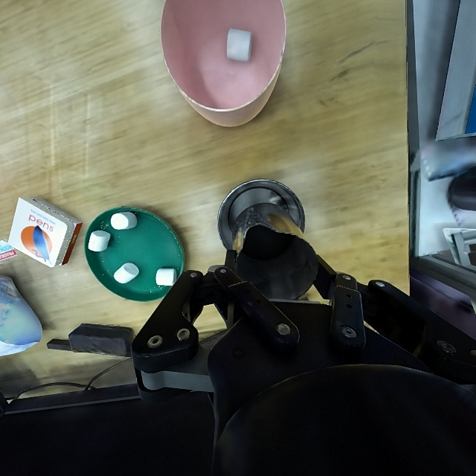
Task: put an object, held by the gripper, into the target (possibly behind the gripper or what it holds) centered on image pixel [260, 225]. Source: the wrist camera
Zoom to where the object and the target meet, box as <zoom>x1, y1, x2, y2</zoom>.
<zoom>140, 150, 330, 340</zoom>
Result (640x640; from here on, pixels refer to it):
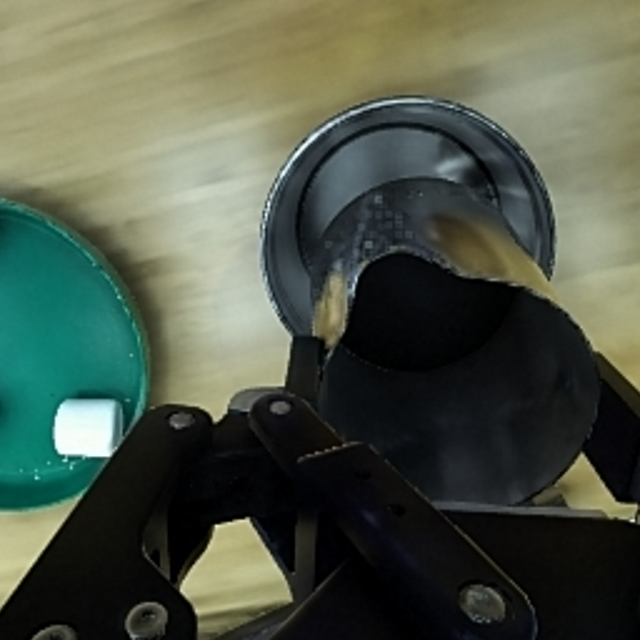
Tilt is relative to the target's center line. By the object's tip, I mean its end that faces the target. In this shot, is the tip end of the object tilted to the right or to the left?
It's tilted to the left.
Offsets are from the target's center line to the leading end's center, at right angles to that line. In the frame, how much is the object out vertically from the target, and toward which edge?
9.2 mm, toward the bottom edge
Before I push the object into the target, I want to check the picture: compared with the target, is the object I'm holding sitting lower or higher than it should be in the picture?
lower
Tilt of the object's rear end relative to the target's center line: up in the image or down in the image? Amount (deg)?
6° down
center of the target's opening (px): [405, 253]
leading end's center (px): [416, 282]
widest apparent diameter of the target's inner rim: 288 px
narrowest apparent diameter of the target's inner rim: 277 px
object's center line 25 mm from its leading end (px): [424, 309]
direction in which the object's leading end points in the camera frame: [0.02, -0.38, 0.92]
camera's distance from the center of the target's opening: 23.0 cm
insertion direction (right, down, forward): [0.06, -0.27, 0.96]
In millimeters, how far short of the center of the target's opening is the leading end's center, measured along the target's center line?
Hard to tell when looking along the axis: roughly 0 to 20 mm. A look from the side would help.
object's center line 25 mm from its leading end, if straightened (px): [422, 301]
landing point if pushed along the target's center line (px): [414, 277]
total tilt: 7°
